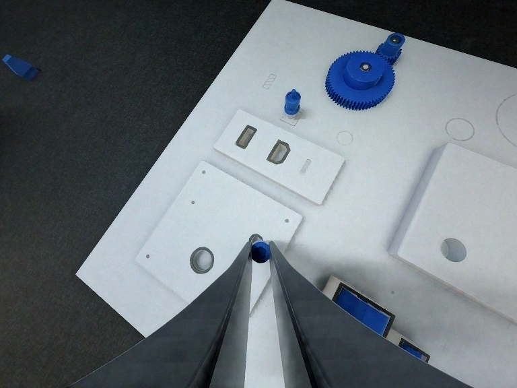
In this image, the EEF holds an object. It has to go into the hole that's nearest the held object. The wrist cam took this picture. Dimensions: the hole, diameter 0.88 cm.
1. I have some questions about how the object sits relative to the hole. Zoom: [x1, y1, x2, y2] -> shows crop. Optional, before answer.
[220, 210, 320, 310]
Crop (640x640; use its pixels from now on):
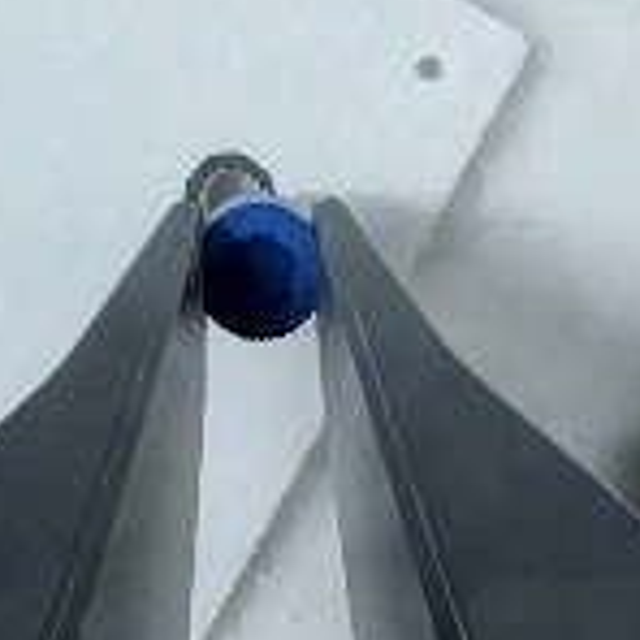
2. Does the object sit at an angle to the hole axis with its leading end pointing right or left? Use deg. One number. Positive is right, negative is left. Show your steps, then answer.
Leading end at [260, 223]
20 mm back along its center line: [259, 255]
If it were straight, that would be at [242, 237]
The difference has a component of 17.6 px right
At about 9.69 px/mm, that's 17.6 / 9.69 = 1.8 mm
Its rear end leans asin(1.8 / 20) = 5° that way, so its leading end points left
=> -5
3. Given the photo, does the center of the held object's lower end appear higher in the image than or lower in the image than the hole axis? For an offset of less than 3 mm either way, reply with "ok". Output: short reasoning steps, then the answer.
Leading end at [260, 223], hole at [230, 202]
Gap along the axis ≈ 12.9 mm
Pushed straight in, it lands at [269, 216]
Its miss has a component of 13.8 px down in the image
Scale that way ≈ 7.86 px/mm
Offset = 13.8 / 7.86 = 1.8 mm
=> ok
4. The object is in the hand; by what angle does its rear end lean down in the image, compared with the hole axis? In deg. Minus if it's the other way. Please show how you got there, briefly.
Leading end at [260, 223]
20 mm back along its center line: [259, 255]
If it were straight, that would be at [242, 237]
The difference has a component of 17.5 px down in the image
At about 10.18 px/mm, that's 17.5 / 10.18 = 1.7 mm
Its rear end leans asin(1.7 / 20) = 5° that way, so its leading end points up in the image
=> +5
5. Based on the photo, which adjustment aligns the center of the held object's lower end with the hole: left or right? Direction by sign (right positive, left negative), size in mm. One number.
-5.2
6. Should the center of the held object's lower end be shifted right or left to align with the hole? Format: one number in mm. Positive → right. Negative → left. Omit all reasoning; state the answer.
-5.2
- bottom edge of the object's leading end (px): [260, 259]
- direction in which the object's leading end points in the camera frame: [0.02, 0.13, 0.99]
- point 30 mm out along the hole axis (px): [196, 217]
